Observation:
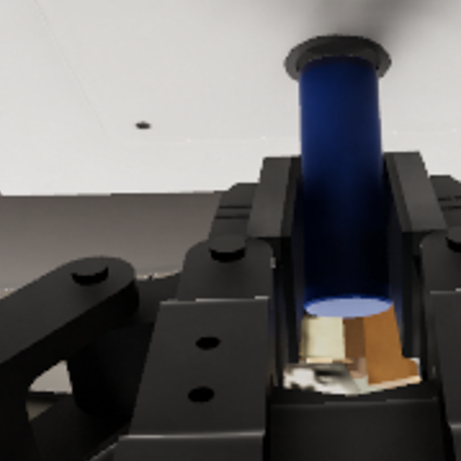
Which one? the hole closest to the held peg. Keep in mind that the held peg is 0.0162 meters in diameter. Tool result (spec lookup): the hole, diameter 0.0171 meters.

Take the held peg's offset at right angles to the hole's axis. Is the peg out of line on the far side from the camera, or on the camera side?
On the far side from the camera, 2.6 mm.
